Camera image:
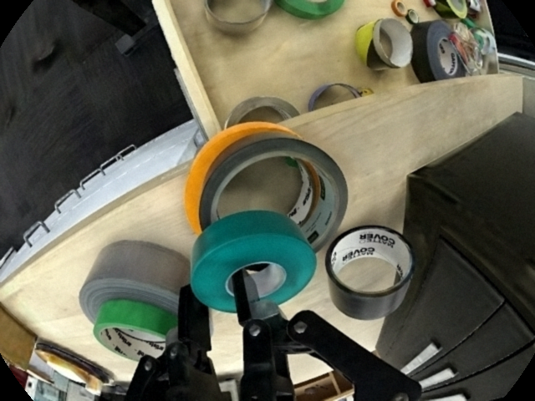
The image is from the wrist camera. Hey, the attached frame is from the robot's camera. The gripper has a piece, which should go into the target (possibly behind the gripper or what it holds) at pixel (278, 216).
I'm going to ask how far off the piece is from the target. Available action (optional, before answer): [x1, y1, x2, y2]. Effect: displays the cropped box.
[100, 80, 390, 370]
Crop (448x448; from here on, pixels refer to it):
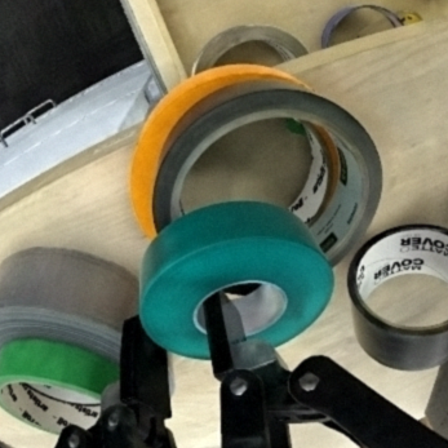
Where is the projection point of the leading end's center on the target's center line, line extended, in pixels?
(280,221)
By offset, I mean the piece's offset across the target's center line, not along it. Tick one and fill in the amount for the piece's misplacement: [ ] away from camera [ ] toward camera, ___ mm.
Away from camera, 18.0 mm
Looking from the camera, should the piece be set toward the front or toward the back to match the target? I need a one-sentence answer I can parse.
It should be set toward the front.
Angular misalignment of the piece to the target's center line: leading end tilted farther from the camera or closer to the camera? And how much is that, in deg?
4 deg closer
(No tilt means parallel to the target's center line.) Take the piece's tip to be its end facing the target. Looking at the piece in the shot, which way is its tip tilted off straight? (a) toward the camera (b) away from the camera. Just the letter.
a
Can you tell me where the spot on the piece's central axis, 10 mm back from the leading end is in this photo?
(235,292)
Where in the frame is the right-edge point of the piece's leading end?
(315,244)
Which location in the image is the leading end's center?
(230,274)
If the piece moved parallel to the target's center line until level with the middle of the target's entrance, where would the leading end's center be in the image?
(228,263)
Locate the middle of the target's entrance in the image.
(275,211)
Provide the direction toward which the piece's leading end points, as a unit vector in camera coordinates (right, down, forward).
[-0.25, -0.52, 0.82]
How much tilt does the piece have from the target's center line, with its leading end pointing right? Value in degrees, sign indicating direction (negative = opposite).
-1
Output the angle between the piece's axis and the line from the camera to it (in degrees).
48
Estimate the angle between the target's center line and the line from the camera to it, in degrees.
36
